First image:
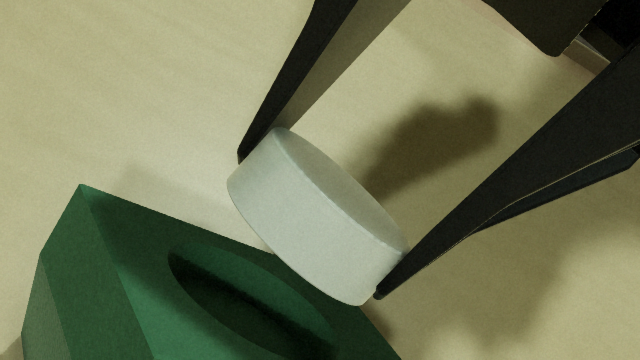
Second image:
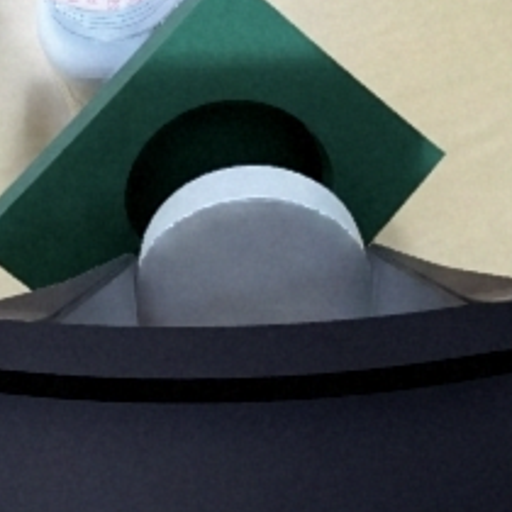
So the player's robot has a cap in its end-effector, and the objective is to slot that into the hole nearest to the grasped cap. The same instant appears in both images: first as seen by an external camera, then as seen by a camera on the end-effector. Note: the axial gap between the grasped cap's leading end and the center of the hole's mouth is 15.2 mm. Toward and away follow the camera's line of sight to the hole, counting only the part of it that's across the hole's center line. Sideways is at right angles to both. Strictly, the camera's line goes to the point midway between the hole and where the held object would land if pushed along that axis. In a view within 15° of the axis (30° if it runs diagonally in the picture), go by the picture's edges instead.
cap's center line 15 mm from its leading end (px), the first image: (338, 194)
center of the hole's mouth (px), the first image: (255, 299)
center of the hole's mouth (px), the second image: (232, 200)
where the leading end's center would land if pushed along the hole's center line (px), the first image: (264, 290)
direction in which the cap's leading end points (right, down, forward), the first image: [-0.66, 0.73, 0.18]
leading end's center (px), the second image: (252, 264)
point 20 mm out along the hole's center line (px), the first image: (300, 229)
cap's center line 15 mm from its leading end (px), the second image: (254, 298)

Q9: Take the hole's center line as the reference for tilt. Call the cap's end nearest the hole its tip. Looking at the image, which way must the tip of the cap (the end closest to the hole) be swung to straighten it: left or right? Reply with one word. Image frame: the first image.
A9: right

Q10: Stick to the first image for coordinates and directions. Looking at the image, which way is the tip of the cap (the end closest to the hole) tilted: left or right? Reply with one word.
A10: left

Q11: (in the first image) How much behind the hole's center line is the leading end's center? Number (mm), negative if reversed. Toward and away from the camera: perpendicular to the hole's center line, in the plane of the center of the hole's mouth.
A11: +9.1

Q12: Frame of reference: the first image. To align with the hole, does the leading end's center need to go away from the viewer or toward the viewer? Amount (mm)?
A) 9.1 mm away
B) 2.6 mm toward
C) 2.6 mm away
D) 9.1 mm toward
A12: D
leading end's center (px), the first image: (296, 239)
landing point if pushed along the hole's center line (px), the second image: (238, 237)

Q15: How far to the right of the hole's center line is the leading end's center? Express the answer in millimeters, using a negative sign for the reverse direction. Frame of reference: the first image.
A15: +0.5

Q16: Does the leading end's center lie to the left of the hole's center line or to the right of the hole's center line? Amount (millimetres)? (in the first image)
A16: right, 0.5 mm
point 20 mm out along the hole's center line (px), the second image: (250, 233)
